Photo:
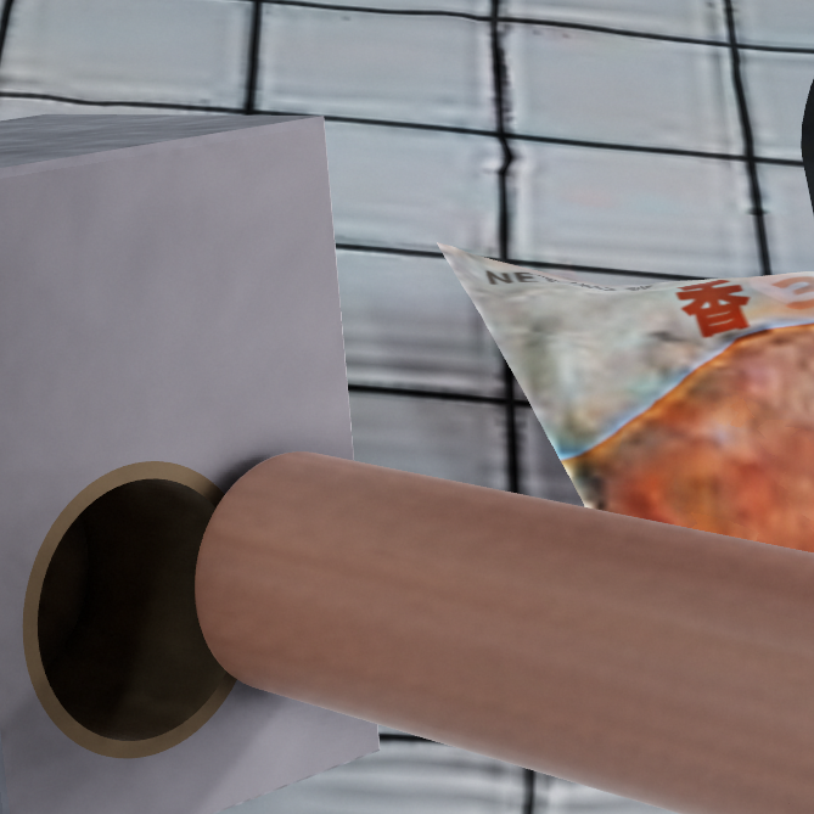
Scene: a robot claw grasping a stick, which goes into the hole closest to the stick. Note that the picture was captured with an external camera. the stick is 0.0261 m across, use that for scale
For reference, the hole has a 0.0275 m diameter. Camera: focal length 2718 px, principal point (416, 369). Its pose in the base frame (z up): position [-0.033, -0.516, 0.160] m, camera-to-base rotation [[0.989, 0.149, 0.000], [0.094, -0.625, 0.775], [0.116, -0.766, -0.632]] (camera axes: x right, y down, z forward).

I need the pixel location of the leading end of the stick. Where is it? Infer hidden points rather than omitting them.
(280, 568)
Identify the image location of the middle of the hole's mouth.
(144, 609)
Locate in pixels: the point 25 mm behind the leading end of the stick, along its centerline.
(444, 609)
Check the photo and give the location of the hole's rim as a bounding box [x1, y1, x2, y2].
[37, 478, 244, 740]
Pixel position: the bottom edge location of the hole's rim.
(117, 740)
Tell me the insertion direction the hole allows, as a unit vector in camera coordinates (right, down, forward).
[-0.70, -0.07, 0.71]
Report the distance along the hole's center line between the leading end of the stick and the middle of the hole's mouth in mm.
1.5 mm
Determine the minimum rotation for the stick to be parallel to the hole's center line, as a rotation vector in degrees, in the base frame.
[-2, -2, 0]
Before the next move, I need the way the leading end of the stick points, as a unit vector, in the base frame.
[-0.71, 0.55, -0.44]
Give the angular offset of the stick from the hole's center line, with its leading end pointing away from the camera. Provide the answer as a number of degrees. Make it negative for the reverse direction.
-1
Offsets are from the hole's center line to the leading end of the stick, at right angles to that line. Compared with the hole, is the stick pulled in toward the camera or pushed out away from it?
Pushed out
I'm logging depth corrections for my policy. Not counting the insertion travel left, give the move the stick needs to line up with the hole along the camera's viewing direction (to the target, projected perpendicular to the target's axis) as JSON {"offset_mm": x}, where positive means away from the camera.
{"offset_mm": -16.2}
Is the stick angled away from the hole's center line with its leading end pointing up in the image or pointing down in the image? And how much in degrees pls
2° up
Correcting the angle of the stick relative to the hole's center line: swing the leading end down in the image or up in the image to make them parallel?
down
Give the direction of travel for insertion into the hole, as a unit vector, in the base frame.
[-0.70, 0.53, -0.48]
